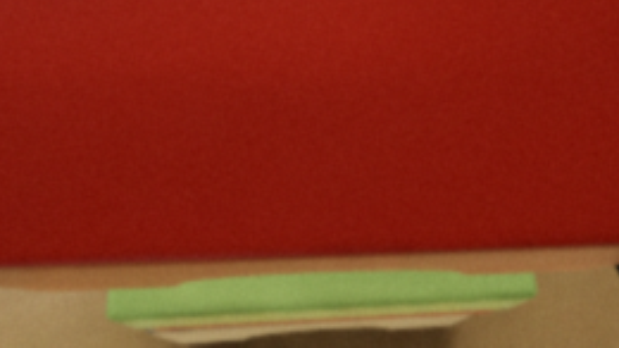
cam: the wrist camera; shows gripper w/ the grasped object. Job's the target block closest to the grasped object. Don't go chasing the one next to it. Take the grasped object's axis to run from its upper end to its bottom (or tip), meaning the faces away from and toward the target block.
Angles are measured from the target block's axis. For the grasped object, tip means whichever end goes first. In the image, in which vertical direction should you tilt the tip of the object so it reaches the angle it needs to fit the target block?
Down

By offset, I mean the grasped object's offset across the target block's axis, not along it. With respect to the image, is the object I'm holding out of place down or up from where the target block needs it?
down

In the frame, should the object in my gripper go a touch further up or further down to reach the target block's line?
up

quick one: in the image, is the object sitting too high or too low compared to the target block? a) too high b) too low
b
